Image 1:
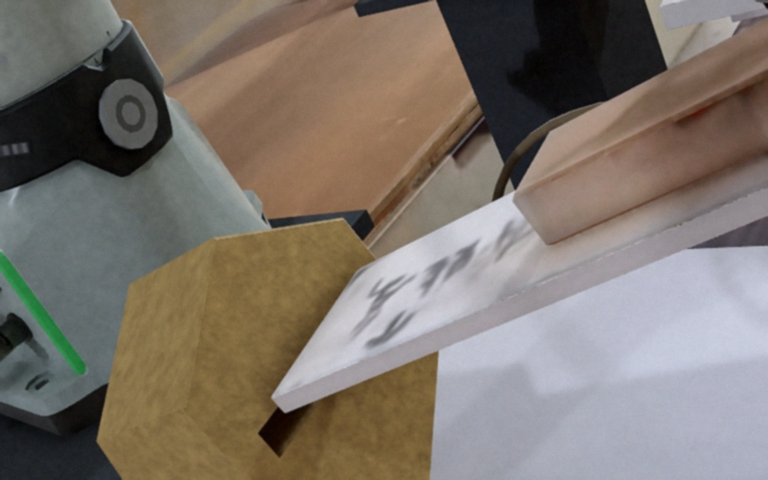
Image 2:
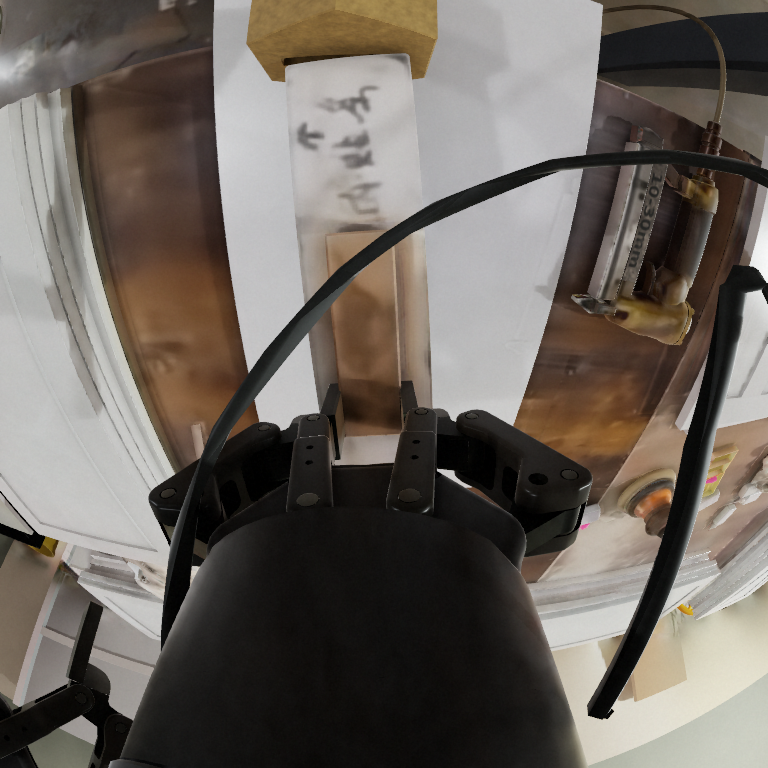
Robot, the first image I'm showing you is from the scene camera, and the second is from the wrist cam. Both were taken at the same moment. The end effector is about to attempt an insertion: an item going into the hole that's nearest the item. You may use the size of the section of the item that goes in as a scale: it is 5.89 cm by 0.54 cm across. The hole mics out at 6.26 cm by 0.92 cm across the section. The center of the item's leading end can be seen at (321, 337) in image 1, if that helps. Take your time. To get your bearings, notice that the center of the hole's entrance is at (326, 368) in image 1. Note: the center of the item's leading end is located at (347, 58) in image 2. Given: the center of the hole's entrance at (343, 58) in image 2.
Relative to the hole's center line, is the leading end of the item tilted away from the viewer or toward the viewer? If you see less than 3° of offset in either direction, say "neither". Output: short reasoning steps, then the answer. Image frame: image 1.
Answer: If it were straight, the item would be seen about 41° from end-on
It's seen about 45° from end-on
Its back end leans 45 - 41 = 4° away from the viewer, so its leading end points toward the viewer
Answer: toward

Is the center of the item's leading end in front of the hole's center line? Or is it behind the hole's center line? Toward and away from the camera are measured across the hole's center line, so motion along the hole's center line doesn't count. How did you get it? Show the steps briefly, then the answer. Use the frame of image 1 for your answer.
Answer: Image 1: leading end at (321, 337), hole at (326, 368)
Image 2: leading end at (347, 58), hole at (343, 58)
Let g be the gap along the axis, d the offset away from image 1's camera, and s the offset downward in image 1
s ≈ -8.6 mm
In image 1 it looks 1.7 mm out along the axis: 0.65 g + 0.76 d + 0.02 s = 1.7
In image 2 it looks 1.5 mm across the axis (right is positive): 0.94 d - 0.35 s = 1.5
Solving: g = 4.8 mm, d = -1.6 mm
Answer: in front

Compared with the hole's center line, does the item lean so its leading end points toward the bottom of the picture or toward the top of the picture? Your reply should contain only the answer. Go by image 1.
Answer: down

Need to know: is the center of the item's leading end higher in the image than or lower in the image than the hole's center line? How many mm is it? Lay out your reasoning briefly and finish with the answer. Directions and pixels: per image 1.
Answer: Leading end at (321, 337), hole at (326, 368)
Gap along the axis ≈ 4.7 mm
Pushed straight in, it lands at (311, 341)
Its miss has a component of 30.3 px toward the top of the picture
Scale that way ≈ 3.53 px/mm
Offset = 30.3 / 3.53 = 8.6 mm
Answer: higher, 8.6 mm
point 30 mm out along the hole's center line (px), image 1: (395, 342)
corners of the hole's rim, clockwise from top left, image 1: (367, 289), (385, 311), (279, 458), (257, 433)
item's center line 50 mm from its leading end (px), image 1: (450, 279)
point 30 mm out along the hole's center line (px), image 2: (341, 109)
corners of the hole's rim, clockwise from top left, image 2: (279, 58), (408, 55), (406, 62), (283, 65)
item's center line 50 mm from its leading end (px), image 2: (353, 151)
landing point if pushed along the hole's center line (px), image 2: (347, 51)
